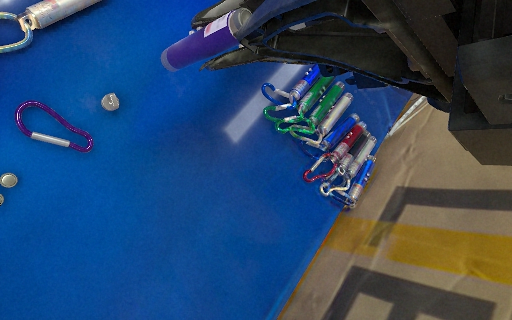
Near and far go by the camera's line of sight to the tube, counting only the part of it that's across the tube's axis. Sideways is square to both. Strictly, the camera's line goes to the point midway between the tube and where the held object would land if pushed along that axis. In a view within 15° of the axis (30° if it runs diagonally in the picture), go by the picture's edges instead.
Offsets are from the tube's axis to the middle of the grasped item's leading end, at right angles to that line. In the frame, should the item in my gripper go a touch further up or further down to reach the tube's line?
down
